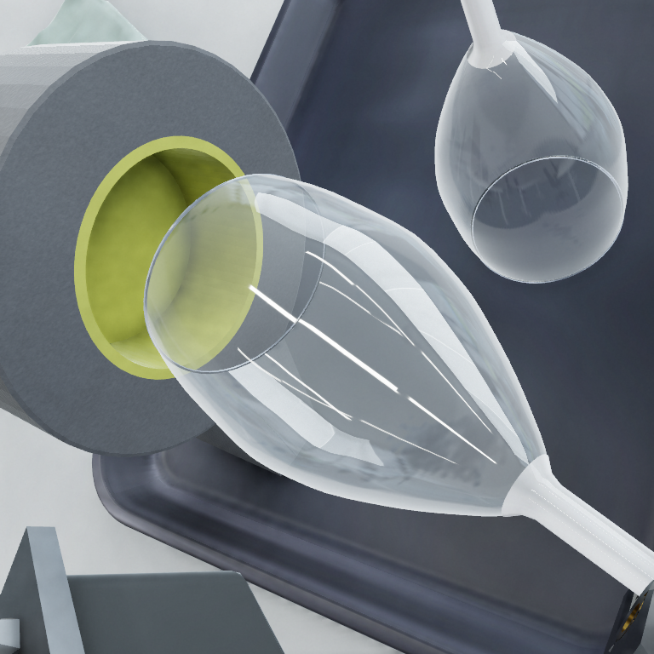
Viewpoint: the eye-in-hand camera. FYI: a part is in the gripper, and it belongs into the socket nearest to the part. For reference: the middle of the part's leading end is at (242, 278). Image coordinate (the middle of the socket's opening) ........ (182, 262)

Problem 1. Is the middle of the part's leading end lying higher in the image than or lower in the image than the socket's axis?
Lower
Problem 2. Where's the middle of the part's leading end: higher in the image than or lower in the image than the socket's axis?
Lower
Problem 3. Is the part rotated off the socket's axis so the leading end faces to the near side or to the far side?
Far side
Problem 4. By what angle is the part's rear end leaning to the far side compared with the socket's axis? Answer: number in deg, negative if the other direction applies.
-6
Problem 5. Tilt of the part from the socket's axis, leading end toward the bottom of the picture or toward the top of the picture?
Up
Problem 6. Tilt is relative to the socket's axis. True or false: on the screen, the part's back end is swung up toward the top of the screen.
False
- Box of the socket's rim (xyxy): [86, 148, 256, 368]
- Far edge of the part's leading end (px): (310, 297)
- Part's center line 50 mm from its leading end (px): (345, 354)
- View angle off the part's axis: 45°
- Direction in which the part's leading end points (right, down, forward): [-0.66, -0.47, 0.59]
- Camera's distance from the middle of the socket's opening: 23.2 cm
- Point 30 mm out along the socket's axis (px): (245, 277)
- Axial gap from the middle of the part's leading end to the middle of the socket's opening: 29.1 mm
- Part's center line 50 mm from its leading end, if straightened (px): (372, 310)
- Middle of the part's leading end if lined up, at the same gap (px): (243, 276)
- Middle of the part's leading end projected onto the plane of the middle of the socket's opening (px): (181, 264)
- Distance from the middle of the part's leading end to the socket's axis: 0.9 mm
